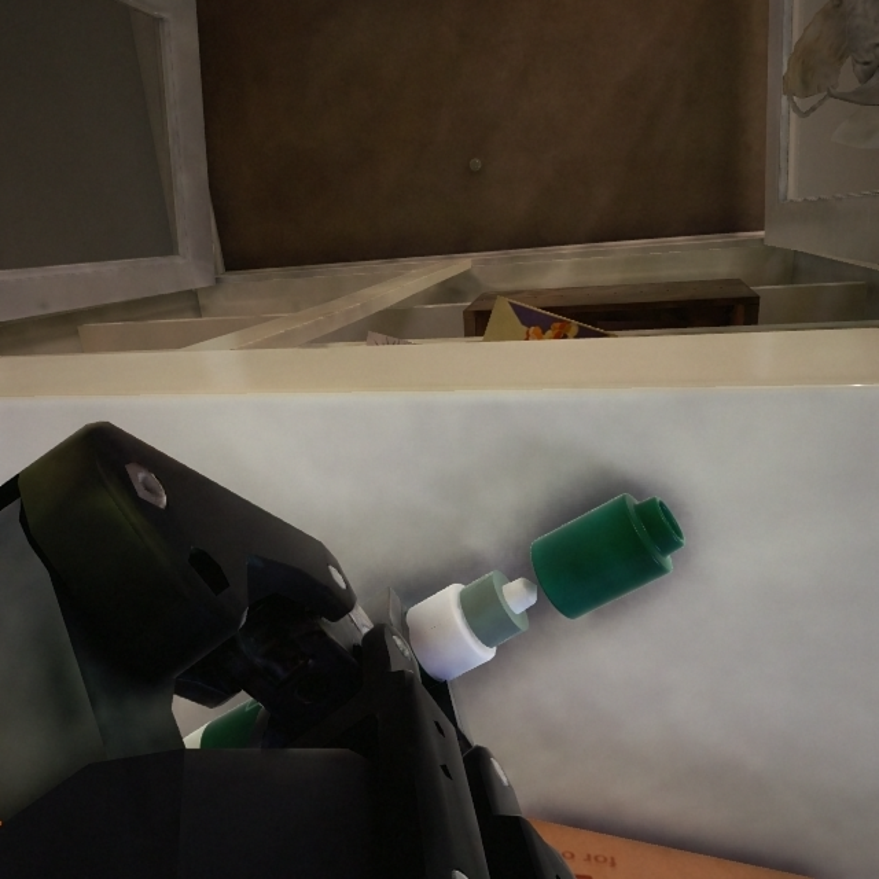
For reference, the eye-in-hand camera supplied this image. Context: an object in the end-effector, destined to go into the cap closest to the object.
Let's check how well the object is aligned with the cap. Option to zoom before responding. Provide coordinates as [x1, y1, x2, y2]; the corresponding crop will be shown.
[350, 430, 610, 690]
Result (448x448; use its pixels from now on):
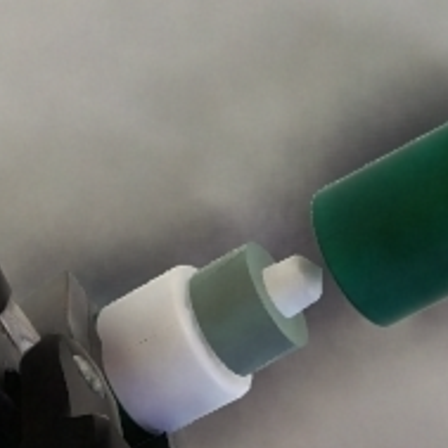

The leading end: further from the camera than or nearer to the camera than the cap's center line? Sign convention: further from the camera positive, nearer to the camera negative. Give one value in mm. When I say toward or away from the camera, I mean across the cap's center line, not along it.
-2.3

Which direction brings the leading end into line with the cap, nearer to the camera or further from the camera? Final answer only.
Further

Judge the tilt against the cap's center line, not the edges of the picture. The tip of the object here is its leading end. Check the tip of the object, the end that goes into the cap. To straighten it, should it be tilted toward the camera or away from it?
Toward the camera

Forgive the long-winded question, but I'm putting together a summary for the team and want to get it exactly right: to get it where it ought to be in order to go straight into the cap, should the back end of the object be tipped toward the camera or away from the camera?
Away

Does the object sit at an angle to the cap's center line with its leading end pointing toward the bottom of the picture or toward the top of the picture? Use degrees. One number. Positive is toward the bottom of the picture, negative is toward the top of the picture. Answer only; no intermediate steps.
-1

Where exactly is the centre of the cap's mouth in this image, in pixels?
(352, 258)

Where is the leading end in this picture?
(322, 268)

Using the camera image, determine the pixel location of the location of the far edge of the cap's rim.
(371, 248)

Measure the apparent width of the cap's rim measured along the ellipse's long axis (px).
141

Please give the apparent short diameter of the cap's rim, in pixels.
47

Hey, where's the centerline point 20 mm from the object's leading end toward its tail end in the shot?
(190, 339)

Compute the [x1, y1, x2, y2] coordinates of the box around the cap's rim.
[312, 197, 390, 323]

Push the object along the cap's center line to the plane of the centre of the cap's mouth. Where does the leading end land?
(344, 257)
